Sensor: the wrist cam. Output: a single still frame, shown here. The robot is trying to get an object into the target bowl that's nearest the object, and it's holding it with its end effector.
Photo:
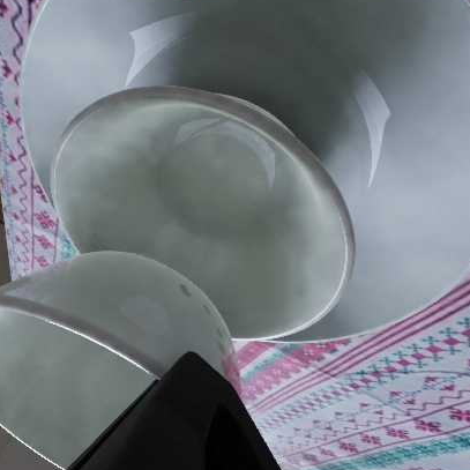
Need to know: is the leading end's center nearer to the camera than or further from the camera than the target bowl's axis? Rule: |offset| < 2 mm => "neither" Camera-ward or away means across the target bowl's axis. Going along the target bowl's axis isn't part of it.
Further
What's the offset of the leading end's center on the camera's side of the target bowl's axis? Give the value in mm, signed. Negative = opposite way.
-33.7
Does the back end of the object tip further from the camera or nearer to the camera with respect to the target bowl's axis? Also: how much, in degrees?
5 degrees nearer
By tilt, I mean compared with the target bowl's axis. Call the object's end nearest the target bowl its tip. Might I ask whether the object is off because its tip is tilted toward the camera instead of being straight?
No
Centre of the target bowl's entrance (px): (180, 245)
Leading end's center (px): (151, 303)
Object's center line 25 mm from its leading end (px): (124, 352)
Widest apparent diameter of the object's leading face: 131 px
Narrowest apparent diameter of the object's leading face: 80 px
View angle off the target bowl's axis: 48 degrees
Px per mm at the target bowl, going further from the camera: 1.9
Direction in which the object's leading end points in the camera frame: [0.37, -0.58, 0.72]
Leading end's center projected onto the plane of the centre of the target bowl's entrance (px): (157, 293)
